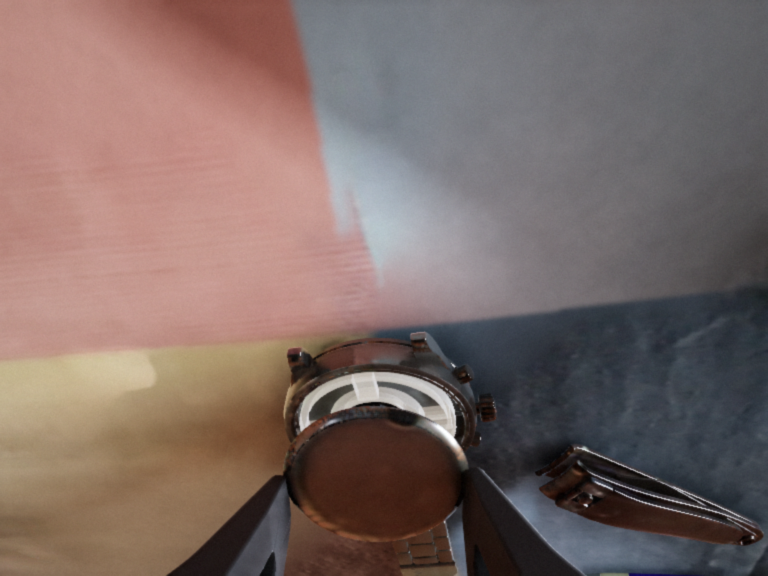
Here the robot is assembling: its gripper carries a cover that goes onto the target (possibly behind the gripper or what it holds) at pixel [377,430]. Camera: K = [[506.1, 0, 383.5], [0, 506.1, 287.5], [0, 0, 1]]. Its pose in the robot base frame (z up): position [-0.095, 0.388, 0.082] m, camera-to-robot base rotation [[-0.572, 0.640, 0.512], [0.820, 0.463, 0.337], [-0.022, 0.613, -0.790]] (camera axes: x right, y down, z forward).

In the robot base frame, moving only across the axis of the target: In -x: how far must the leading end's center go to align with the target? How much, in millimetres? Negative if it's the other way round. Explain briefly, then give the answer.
Move right ≈ -0.1 mm, along [-0.55, 0.84, 0.00]
Move away from the camera ≈ -1.0 mm, along [0.84, 0.55, 0.00]
x: -0.1 × -0.55 + -1.0 × 0.84 = -0.8 mm
Answer: 0.8

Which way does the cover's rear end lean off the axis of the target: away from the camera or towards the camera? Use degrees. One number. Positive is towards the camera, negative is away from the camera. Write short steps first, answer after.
If it were straight, the cover would be seen about 58° from end-on
It's seen about 48° from end-on
Its rear end leans 58 - 48 = 10° towards the camera, so its leading end points away from the camera
Answer: 10

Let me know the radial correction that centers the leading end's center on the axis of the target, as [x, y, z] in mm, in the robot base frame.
[-0.8, -0.6, 0.0]

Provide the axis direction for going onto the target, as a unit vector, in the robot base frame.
[0.00, 0.00, -1.00]

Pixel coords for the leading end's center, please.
(376, 475)

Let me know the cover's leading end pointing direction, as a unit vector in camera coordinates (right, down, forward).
[0.02, -0.46, 0.89]

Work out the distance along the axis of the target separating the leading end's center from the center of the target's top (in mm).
10.6

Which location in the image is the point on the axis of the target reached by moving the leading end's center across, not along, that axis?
(375, 472)

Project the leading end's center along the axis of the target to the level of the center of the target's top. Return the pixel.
(377, 433)
